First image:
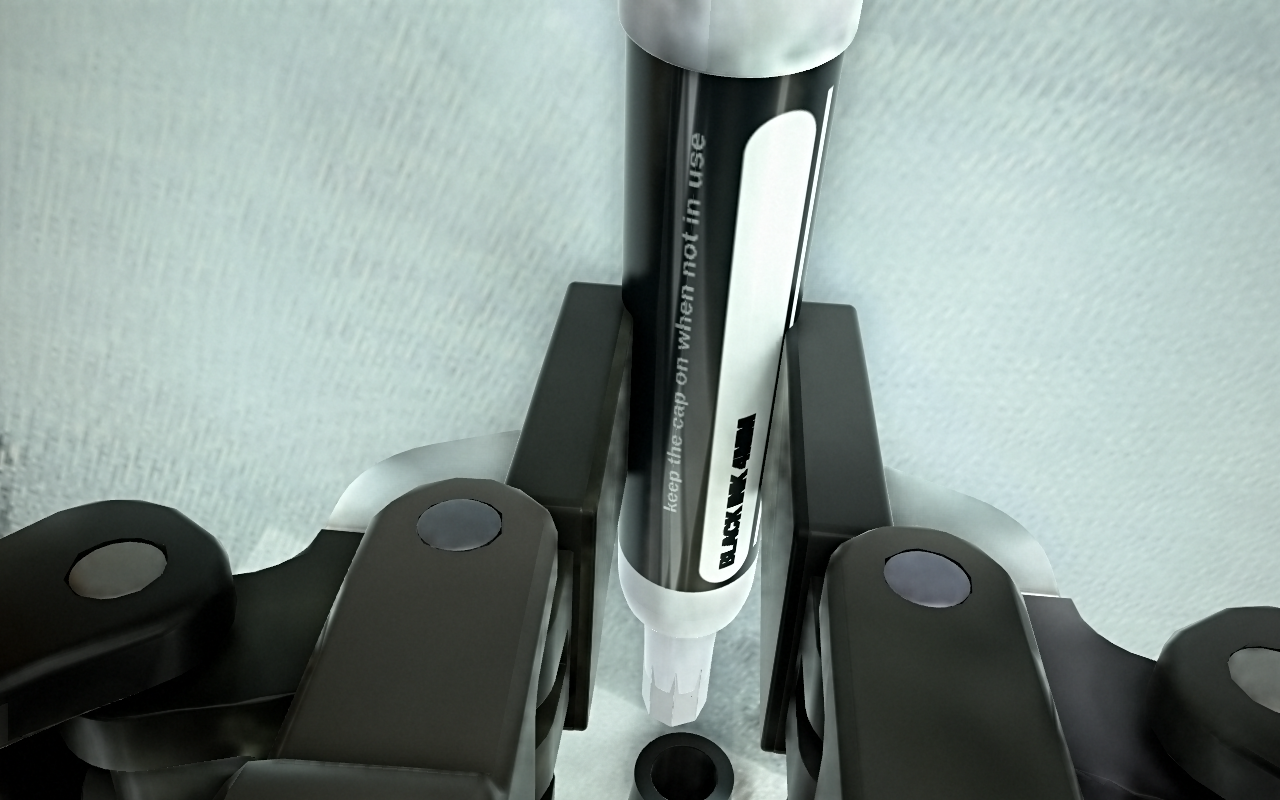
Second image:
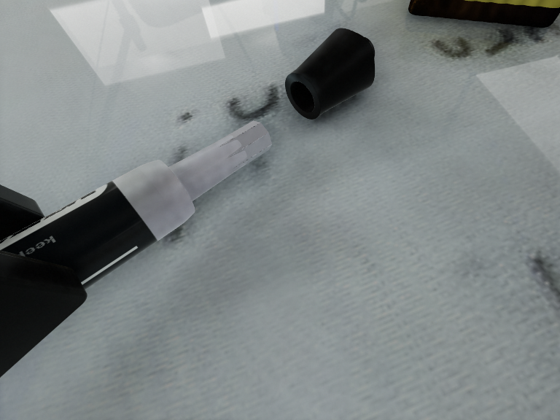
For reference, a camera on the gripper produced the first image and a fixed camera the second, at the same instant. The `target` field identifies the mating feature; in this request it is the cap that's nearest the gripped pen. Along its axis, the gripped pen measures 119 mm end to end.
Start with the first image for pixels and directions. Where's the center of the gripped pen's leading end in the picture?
[674, 697]

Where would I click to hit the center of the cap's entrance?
[684, 774]

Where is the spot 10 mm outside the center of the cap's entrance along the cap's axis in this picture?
[689, 733]

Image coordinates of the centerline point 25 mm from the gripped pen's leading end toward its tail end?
[683, 597]

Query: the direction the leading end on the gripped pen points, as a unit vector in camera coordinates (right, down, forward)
[-0.02, 0.69, 0.72]

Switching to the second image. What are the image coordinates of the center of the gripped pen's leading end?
[261, 135]

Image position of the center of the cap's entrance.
[302, 97]

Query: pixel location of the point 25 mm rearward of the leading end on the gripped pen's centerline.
[185, 181]

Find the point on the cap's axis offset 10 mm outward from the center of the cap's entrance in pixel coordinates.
[278, 115]

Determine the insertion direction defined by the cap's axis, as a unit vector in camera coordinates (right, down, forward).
[0.73, -0.64, 0.26]

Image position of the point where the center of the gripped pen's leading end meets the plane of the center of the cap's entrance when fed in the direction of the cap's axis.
[308, 99]

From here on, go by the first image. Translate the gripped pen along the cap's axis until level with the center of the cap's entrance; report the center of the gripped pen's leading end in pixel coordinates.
[665, 777]

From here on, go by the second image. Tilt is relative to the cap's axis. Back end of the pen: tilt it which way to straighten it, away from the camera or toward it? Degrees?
Away from the camera, 7°

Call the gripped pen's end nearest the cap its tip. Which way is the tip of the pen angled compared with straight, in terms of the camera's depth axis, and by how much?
Away from the camera, 7°

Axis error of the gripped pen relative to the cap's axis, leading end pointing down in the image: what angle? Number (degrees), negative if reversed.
5

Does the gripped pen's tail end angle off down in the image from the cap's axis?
no

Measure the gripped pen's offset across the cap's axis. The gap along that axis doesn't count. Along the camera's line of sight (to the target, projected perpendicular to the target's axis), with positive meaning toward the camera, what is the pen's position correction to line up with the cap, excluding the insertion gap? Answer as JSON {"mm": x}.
{"mm": -3}

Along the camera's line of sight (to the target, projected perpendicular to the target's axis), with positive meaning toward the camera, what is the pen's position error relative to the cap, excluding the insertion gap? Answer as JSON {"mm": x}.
{"mm": 3}

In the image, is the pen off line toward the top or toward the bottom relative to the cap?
Toward the bottom

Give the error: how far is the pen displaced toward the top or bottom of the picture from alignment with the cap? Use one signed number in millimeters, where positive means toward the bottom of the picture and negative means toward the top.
+2 mm

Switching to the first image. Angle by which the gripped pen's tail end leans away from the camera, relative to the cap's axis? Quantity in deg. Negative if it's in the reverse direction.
-9
